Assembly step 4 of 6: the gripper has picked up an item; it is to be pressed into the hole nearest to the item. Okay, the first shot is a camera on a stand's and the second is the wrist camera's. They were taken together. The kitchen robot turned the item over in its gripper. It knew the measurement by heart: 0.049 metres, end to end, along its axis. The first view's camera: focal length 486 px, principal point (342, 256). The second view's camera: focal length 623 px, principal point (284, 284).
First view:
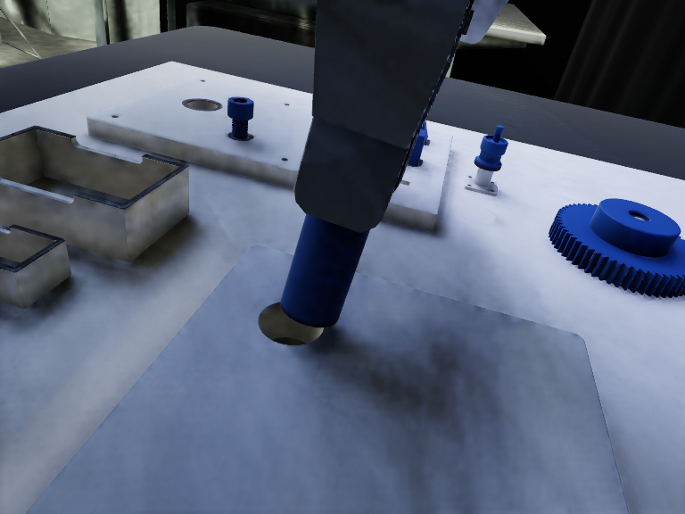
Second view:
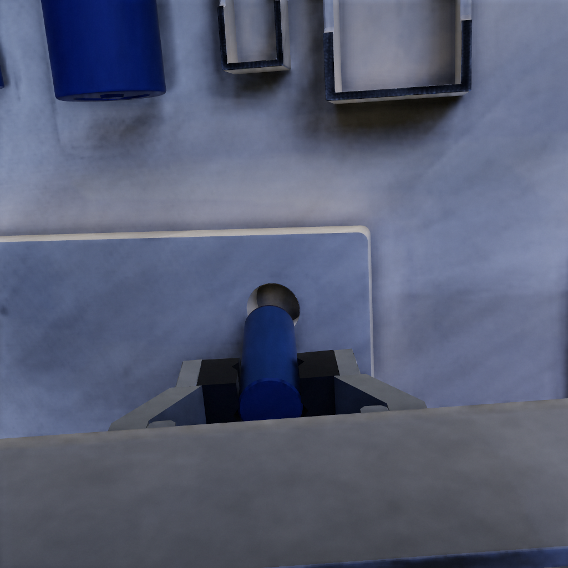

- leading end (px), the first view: (309, 311)
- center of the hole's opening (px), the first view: (291, 322)
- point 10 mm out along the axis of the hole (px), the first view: (295, 292)
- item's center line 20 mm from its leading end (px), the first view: (331, 242)
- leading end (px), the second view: (269, 327)
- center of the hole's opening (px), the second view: (272, 309)
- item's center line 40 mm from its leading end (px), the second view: (270, 389)
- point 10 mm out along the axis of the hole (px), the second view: (266, 318)
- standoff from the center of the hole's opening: 5.5 mm
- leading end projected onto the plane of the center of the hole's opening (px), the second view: (272, 322)
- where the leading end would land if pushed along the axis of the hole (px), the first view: (306, 327)

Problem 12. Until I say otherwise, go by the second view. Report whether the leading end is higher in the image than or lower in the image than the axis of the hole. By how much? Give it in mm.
lower, 4.4 mm

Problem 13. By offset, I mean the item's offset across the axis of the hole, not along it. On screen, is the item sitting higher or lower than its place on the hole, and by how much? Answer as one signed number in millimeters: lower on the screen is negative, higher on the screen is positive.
-4.4 mm

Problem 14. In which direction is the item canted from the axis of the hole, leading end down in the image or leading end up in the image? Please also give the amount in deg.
up, 5 deg

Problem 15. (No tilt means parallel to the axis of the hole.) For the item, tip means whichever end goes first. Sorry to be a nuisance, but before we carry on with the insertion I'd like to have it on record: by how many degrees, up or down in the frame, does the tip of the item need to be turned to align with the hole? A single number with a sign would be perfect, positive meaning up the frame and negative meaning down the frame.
-5°

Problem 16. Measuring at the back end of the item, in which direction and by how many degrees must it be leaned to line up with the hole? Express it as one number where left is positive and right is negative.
+12°

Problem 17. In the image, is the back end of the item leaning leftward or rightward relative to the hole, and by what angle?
Rightward, 12°

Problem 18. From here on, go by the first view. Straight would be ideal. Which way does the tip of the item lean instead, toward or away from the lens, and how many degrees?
Toward the lens, 10°

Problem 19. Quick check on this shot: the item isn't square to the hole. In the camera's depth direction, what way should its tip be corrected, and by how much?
Away from the camera, 10°

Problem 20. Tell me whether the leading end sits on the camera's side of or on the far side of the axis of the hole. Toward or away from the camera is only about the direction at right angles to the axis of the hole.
camera's side

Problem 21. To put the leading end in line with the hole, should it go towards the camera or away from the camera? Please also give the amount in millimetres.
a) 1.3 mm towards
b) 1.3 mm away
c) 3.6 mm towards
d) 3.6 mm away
b

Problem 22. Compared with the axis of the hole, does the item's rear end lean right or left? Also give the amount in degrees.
right, 8 deg
